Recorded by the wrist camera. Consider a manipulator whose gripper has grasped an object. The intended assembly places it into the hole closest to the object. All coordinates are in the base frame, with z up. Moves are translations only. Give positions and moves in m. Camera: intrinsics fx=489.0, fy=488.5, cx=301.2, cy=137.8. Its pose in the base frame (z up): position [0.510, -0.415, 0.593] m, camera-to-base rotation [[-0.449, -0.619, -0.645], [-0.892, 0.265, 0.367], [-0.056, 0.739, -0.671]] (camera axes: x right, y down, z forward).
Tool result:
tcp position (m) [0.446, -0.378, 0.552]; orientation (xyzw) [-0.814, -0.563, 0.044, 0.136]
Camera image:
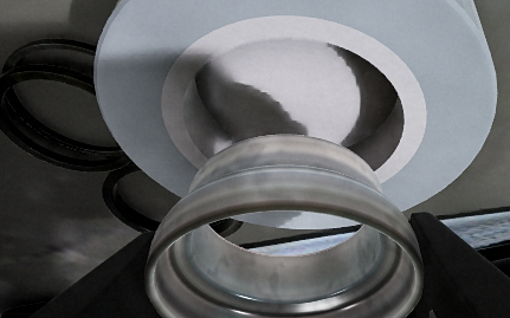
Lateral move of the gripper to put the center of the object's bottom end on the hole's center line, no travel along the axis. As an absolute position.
[0.451, -0.381, 0.552]
